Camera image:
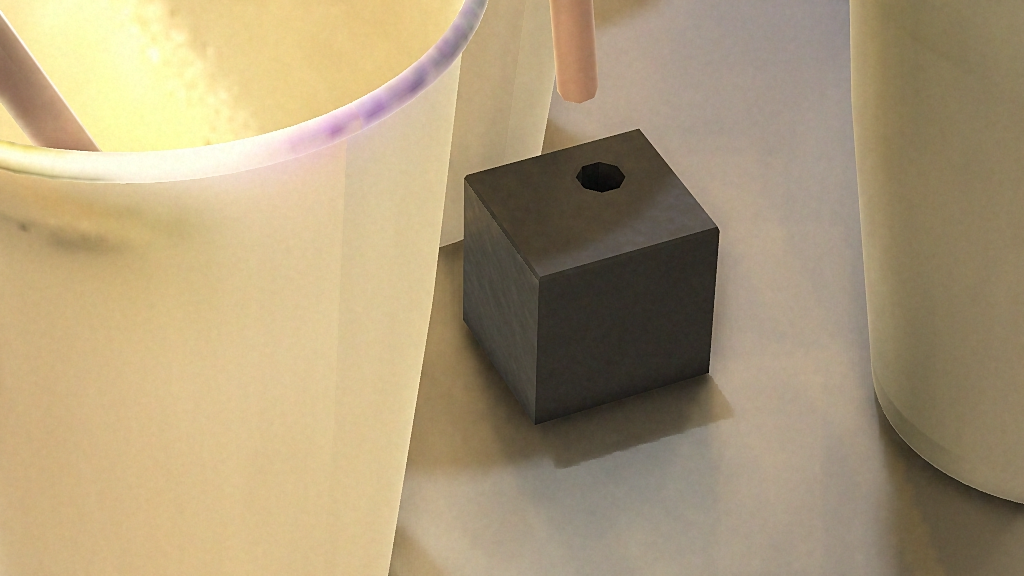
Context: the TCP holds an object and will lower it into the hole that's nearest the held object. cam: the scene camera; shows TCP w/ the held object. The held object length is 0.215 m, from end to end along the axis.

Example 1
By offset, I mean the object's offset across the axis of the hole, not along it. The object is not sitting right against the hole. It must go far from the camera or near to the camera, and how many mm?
Far from the camera, by 7 mm.

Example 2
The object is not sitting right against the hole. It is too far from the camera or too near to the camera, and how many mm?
Too near to the camera, by 7 mm.

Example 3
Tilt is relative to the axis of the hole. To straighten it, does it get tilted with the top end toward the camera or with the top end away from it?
Top away

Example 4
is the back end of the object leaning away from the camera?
no

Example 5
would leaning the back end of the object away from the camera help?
yes

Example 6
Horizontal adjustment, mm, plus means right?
4 mm

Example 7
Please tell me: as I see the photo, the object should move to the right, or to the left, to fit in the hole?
To the right

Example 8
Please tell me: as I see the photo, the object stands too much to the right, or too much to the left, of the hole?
Too much to the left

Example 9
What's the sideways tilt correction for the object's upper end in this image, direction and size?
Right, 4.7°

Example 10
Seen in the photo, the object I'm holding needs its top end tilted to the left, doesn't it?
No

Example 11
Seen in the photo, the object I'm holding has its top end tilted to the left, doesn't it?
Yes
